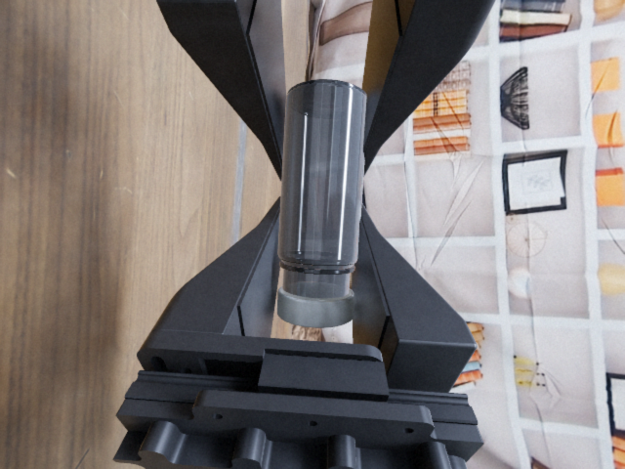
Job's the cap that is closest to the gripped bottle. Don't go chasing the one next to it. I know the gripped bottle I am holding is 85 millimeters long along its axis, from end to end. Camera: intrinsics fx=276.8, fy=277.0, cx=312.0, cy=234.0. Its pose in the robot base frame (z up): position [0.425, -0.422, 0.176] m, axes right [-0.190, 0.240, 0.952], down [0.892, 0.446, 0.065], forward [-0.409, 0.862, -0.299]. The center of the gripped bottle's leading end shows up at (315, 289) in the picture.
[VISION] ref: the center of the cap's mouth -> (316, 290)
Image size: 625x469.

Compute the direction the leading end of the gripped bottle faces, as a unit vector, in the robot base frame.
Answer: [0.88, 0.47, -0.01]
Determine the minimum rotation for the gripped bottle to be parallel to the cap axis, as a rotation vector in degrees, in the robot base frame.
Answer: [0, -1, 1]
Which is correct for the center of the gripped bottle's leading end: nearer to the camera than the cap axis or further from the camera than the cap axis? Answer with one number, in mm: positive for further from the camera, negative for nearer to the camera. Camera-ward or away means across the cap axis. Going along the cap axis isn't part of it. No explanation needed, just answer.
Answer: -2
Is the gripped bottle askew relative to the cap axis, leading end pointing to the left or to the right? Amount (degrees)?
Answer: Left, 1°
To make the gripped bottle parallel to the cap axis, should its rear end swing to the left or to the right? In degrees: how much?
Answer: Left, 1°
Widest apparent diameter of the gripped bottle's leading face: 66 px
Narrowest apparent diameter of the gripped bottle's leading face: 16 px
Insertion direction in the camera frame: [-0.04, 1.00, 0.06]
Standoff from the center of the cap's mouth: 1 mm
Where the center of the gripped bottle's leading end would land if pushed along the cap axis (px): (315, 291)
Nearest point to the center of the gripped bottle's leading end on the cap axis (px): (316, 288)
